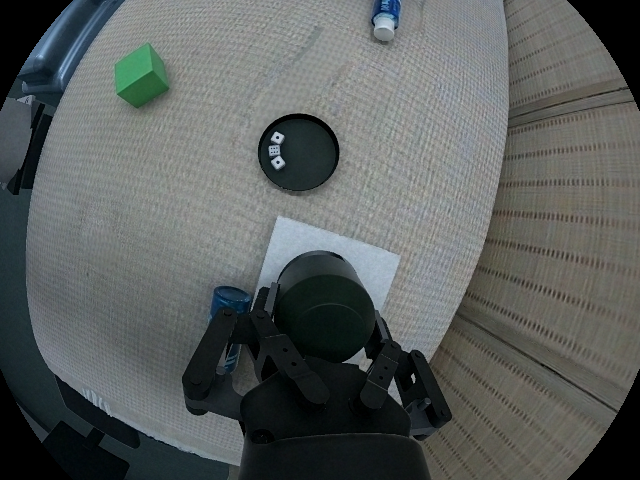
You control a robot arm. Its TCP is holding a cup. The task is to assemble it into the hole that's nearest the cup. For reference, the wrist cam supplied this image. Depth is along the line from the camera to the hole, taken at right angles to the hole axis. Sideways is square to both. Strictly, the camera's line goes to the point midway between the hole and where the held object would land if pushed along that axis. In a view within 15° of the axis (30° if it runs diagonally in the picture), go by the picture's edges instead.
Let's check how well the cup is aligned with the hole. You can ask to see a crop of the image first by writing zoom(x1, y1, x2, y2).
zoom(240, 210, 380, 350)
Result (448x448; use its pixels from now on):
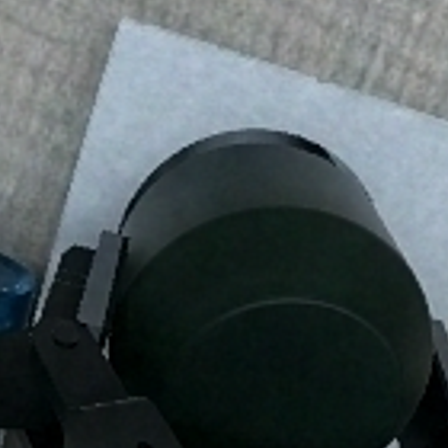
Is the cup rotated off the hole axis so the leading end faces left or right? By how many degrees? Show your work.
Leading end at (253, 278)
50 mm back along its center line: (275, 366)
If it were straight, that would be at (288, 359)
The difference has a component of 14.9 px left
At about 4.72 px/mm, that's 14.9 / 4.72 = 3.2 mm
Its back end leans asin(3.2 / 50) = 4° that way, so its leading end points right
Answer: right, 4°
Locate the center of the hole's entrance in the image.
(251, 263)
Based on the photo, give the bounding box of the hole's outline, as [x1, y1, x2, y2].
[114, 128, 382, 383]
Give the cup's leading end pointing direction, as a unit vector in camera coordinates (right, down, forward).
[-0.09, -0.15, 0.98]
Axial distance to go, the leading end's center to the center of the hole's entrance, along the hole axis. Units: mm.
Can't tell exactly from this far: probably 2 to 25 mm. A closer look would settle it.
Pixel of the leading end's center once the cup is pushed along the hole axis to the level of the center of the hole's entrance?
(249, 268)
